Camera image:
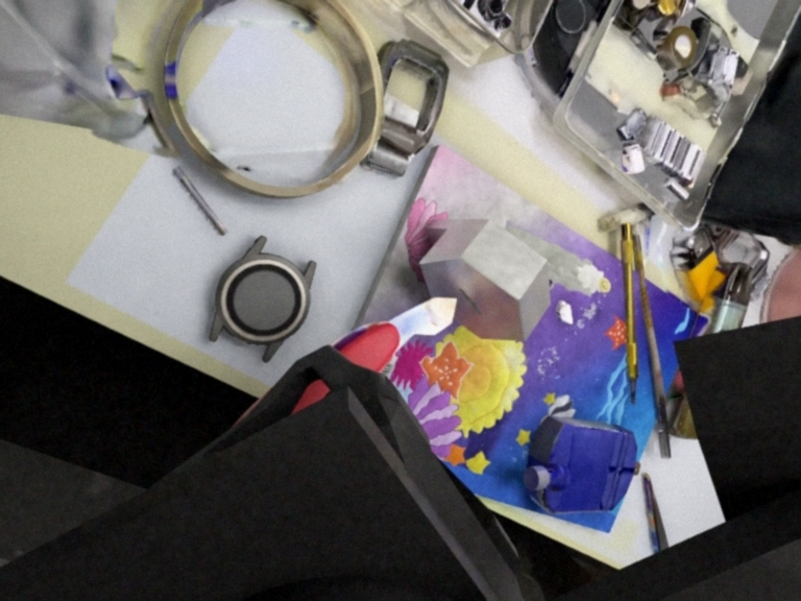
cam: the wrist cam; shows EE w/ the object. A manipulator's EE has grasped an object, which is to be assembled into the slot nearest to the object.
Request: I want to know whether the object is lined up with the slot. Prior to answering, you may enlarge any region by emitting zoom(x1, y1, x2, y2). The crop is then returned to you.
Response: zoom(360, 260, 540, 440)
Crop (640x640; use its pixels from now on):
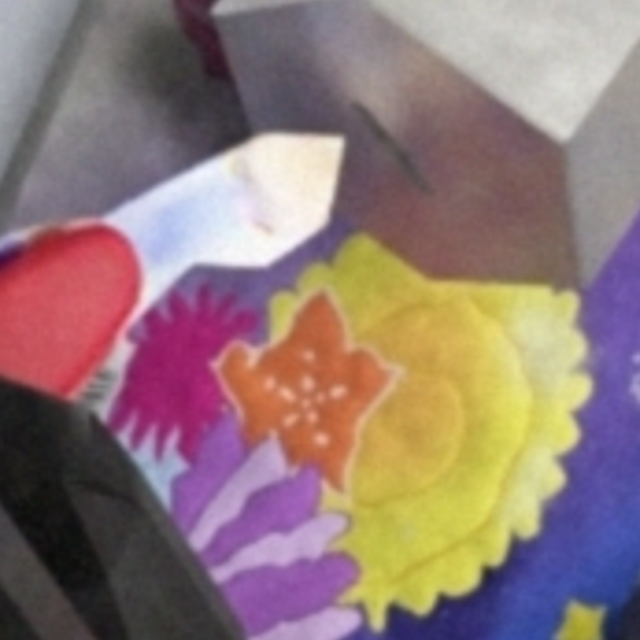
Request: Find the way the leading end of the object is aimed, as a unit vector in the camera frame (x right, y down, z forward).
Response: [0.74, -0.54, 0.39]
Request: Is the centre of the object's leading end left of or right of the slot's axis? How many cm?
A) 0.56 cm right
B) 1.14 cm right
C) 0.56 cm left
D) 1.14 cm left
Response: C
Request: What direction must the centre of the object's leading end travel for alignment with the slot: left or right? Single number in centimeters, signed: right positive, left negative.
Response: 0.56
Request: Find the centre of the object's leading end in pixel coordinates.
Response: (343, 138)
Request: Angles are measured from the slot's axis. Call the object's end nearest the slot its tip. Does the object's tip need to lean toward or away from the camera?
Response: It needs to lean toward the camera.
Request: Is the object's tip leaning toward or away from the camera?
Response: It's leaning away from the camera.
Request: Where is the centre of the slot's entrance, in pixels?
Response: (394, 150)
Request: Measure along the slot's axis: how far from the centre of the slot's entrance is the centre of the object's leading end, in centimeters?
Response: 0.23 cm
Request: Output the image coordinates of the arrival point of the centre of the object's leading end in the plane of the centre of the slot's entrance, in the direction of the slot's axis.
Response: (354, 124)
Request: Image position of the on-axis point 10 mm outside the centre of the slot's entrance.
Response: (348, 212)
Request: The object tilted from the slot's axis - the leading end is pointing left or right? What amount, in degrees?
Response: 12.7° right
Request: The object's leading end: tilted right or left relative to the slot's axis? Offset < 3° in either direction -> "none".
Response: right
